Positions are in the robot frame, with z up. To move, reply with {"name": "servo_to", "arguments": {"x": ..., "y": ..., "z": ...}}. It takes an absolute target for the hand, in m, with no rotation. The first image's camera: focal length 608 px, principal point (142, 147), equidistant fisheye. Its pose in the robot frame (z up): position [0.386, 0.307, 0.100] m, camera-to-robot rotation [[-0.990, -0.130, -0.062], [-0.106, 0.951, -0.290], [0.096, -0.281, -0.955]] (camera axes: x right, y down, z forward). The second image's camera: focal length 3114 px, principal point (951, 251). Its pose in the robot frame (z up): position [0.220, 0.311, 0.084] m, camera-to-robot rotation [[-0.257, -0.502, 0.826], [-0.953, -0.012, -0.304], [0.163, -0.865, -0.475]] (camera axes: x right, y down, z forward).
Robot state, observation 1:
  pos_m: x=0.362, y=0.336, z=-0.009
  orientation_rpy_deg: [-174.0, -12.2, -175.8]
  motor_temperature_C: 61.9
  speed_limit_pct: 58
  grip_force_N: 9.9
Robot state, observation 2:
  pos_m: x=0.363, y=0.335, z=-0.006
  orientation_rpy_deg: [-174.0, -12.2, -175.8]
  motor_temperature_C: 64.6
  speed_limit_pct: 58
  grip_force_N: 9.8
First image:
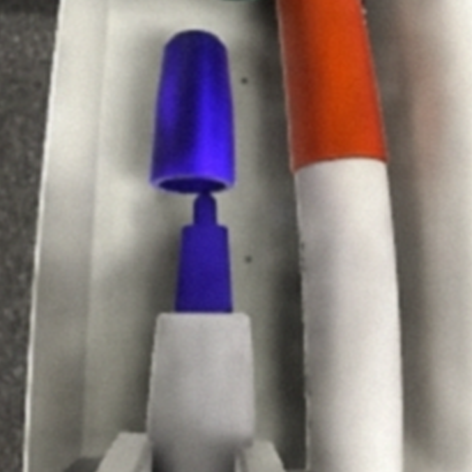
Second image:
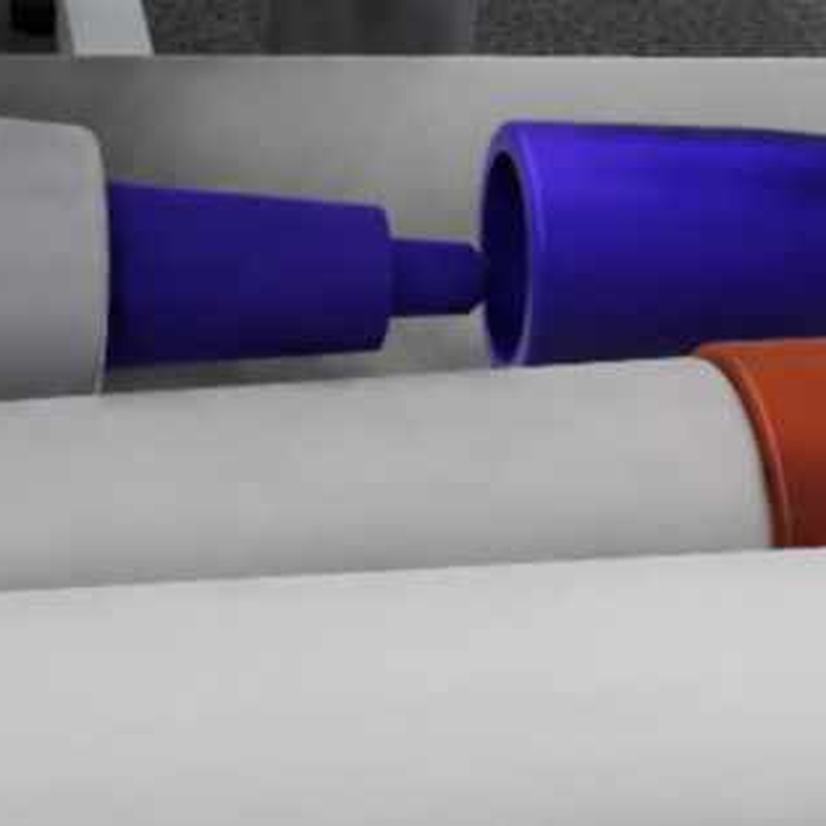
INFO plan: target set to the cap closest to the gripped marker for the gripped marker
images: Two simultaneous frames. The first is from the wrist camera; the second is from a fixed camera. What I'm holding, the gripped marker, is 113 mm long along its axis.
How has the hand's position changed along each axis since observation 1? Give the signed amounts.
x=0.001, y=-0.001, z=0.003

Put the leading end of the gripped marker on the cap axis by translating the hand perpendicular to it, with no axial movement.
{"name": "servo_to", "arguments": {"x": 0.365, "y": 0.335, "z": -0.006}}
